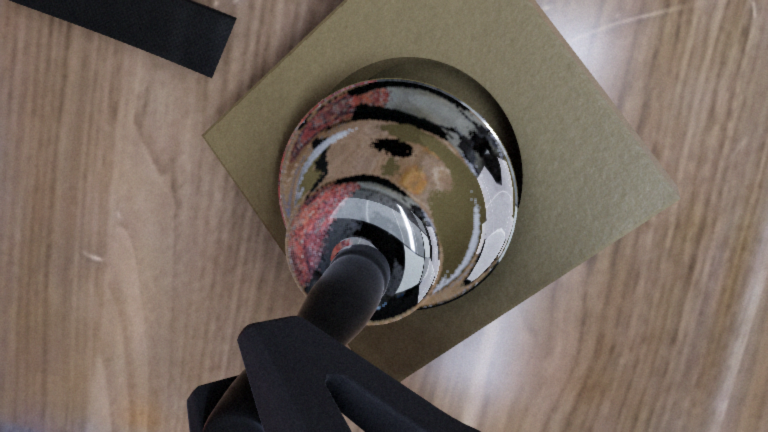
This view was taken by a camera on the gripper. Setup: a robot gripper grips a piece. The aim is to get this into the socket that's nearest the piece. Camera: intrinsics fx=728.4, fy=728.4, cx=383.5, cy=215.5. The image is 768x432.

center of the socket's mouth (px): [405, 176]
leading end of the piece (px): [395, 198]
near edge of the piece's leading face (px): [510, 157]
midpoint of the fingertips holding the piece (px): [241, 353]
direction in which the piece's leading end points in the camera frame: [0.21, -0.34, 0.92]
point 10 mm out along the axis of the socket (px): [395, 179]
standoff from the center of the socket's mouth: 16.0 mm
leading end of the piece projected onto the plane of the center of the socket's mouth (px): [411, 192]

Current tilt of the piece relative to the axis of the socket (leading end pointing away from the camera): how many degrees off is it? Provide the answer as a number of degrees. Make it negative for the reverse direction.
3.9

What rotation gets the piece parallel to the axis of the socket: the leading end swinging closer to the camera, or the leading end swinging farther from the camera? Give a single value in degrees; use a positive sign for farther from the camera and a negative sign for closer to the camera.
-3.9

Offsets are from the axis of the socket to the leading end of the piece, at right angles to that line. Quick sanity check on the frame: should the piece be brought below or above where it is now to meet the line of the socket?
Above

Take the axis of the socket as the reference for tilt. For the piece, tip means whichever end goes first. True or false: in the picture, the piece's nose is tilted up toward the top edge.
True

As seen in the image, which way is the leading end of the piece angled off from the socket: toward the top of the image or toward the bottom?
top

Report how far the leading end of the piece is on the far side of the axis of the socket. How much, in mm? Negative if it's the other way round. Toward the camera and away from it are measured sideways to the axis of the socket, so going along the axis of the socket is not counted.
0.0
